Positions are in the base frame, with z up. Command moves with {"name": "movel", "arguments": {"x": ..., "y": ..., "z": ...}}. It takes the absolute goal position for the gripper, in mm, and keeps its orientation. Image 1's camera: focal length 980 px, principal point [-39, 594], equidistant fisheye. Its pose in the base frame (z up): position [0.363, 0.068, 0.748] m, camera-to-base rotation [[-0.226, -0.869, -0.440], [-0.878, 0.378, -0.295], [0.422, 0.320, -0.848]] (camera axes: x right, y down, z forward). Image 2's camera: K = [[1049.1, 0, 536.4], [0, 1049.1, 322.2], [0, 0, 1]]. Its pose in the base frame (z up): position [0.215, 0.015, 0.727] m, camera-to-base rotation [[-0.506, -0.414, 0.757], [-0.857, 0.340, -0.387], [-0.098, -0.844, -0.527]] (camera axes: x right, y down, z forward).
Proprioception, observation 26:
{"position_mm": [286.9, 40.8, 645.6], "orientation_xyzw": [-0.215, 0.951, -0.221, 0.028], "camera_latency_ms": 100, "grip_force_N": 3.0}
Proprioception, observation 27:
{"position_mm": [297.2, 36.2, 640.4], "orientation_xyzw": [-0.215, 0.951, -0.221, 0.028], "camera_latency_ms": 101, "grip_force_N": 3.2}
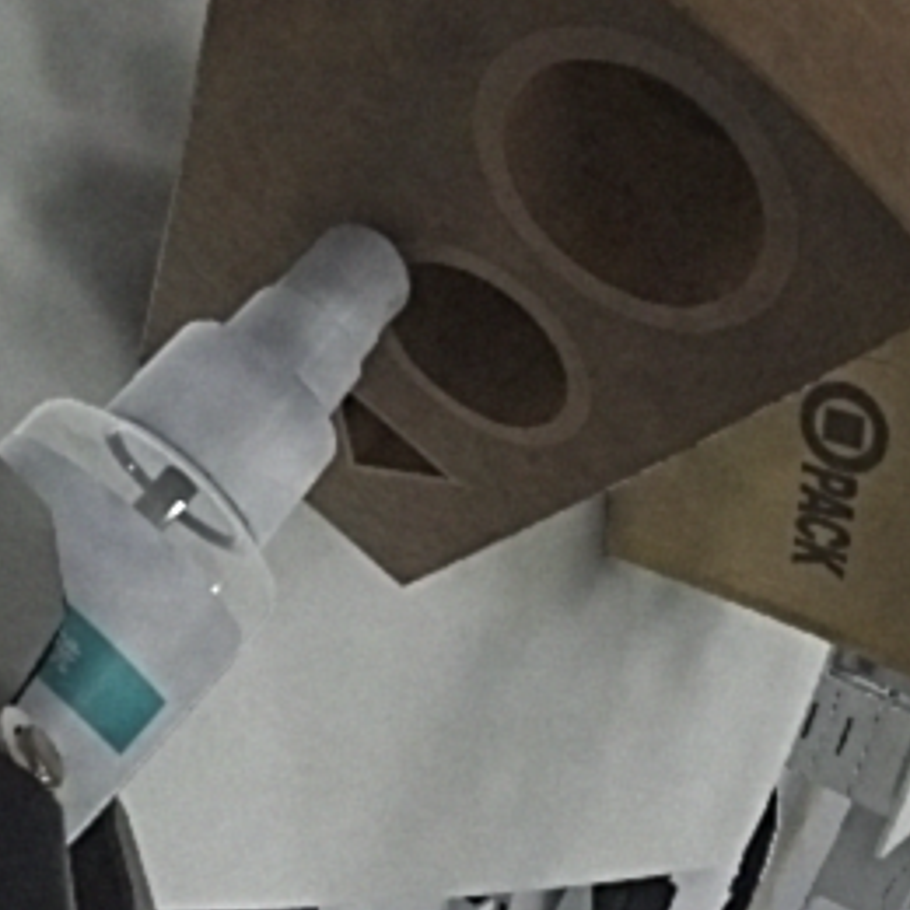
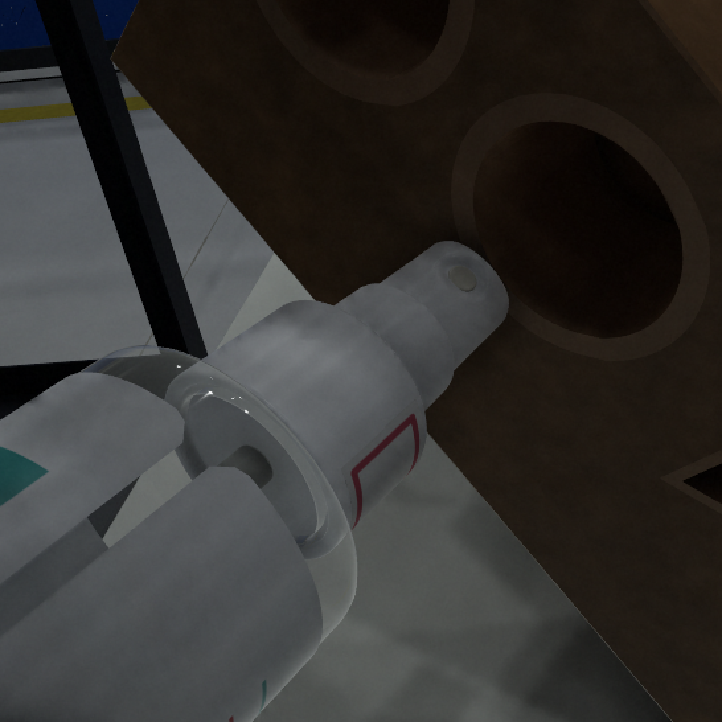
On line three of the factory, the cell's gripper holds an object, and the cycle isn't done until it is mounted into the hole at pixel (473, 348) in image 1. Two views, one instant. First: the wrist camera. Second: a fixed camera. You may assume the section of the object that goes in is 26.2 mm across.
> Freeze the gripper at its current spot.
{"name": "movel", "arguments": {"x": 297.2, "y": 36.2, "z": 640.4}}

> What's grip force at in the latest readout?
3.2 N
